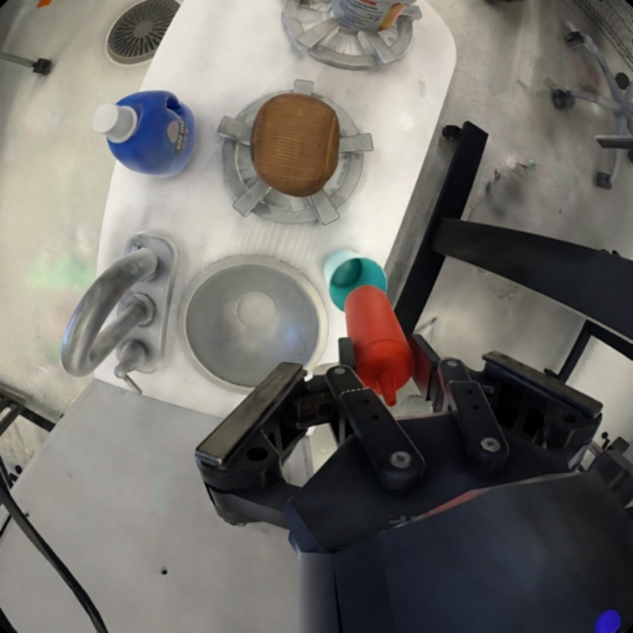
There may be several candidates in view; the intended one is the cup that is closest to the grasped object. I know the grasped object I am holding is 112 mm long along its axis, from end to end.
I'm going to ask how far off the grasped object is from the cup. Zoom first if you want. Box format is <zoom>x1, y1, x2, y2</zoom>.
<zoom>290, 190, 530, 430</zoom>
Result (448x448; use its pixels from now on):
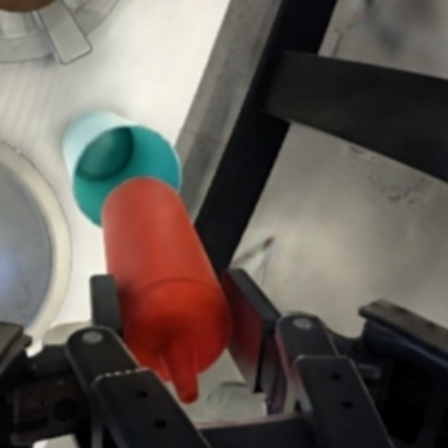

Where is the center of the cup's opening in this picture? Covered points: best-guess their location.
(128, 180)

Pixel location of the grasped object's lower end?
(142, 214)

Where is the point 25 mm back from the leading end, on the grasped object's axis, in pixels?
(149, 241)

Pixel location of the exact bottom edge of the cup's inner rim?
(125, 231)

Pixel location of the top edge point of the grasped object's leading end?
(144, 175)

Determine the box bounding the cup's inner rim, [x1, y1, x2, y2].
[74, 127, 179, 230]

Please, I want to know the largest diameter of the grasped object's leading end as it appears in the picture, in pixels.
82 px

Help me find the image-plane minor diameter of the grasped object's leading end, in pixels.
75 px

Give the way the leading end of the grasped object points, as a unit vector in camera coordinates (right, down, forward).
[0.04, -0.43, 0.90]

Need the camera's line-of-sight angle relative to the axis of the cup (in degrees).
22°

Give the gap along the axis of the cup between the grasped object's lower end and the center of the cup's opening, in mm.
14.1 mm

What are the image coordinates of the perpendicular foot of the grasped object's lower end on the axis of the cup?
(136, 190)

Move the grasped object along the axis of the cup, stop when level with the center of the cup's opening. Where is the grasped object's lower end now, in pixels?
(133, 203)

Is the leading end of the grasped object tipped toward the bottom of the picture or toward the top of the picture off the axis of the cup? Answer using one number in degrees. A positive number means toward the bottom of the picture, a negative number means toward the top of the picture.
-4

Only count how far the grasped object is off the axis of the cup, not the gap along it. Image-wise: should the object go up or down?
Up

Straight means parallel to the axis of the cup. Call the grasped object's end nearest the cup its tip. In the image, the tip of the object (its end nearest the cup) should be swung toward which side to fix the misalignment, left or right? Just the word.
left

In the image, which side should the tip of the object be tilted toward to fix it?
Left
